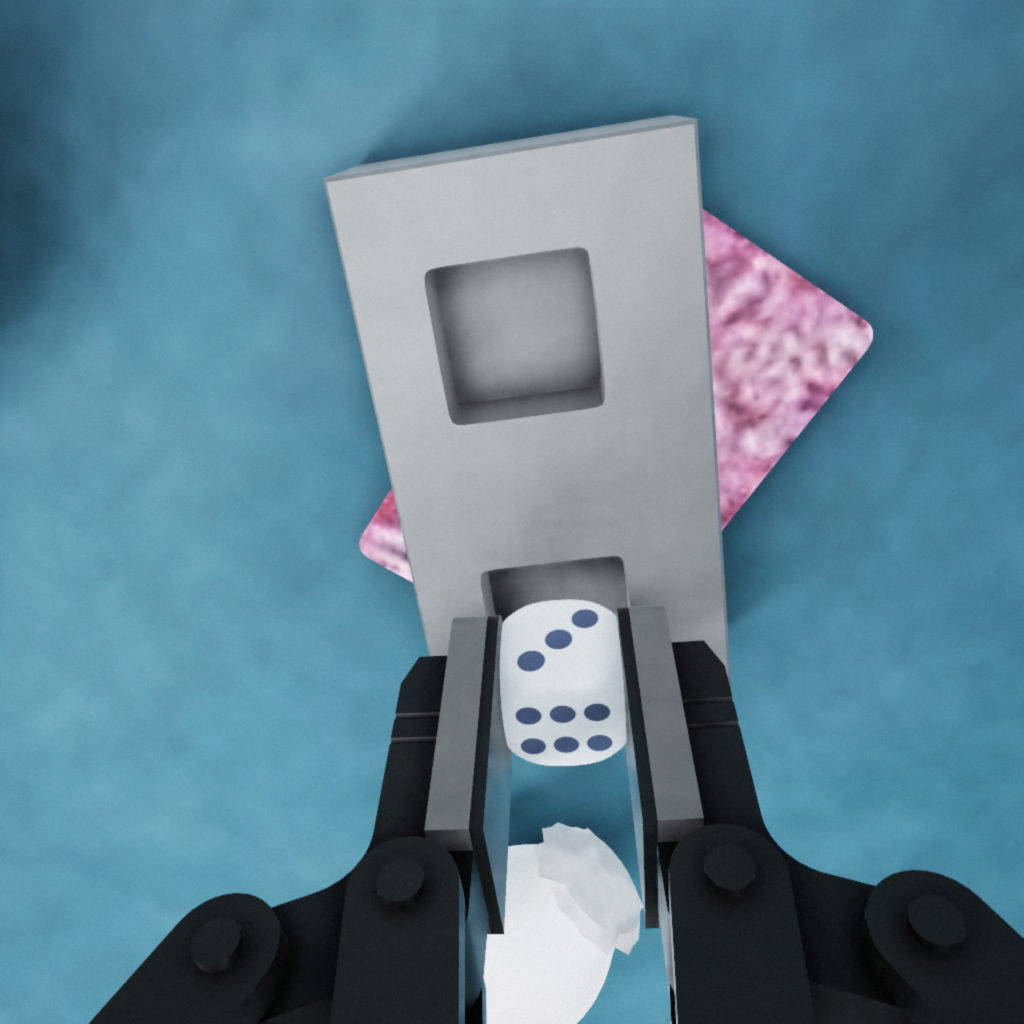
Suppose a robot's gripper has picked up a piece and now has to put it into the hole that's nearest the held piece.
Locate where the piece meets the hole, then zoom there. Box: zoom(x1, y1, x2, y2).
zoom(360, 350, 740, 730)
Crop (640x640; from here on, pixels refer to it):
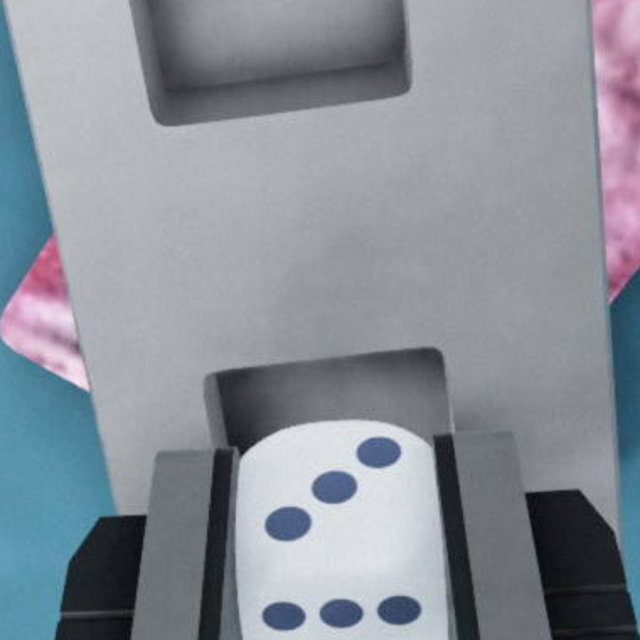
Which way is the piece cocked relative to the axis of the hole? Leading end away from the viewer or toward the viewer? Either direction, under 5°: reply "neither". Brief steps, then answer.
Leading end at [338, 484]
10 mm back along its center line: [343, 567]
If it were straight, that would be at [340, 548]
The difference has a component of 20.8 px away from the viewer
At about 9.63 px/mm, that's 20.8 / 9.63 = 2.2 mm
Its rear end leans asin(2.2 / 10) = 13° that way, so its leading end points toward the viewer
Answer: Toward
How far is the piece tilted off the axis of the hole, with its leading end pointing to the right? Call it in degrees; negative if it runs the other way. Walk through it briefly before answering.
Leading end at [338, 484]
10 mm back along its center line: [343, 567]
If it were straight, that would be at [340, 548]
The difference has a component of 2.2 px to the right
At about 11.62 px/mm, that's 2.2 / 11.62 = 0.2 mm
Its rear end leans asin(0.2 / 10) = 1° that way, so its leading end points to the left
Answer: -1
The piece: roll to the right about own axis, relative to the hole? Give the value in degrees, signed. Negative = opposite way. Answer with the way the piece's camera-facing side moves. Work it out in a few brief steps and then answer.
Across its leading end, its midline runs from [243, 492] to [434, 477]
Matched to the hole, that would run from [244, 495] to [434, 474]
So it's rolled about 2° to the right
Answer: 2
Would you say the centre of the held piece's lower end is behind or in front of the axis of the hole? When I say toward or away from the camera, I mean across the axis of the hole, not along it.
In front
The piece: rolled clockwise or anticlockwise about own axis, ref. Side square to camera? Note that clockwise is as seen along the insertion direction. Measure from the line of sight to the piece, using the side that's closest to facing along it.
Anticlockwise
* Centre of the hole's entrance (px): [336, 462]
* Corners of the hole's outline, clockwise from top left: [198, 372], [445, 344], [467, 548], [236, 572]
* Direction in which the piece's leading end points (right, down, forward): [0.00, -0.60, 0.80]
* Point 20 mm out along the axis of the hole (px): [340, 587]
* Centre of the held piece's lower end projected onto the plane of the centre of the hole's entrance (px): [337, 436]
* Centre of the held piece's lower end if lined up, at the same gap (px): [338, 512]
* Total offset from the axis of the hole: 3.0 mm
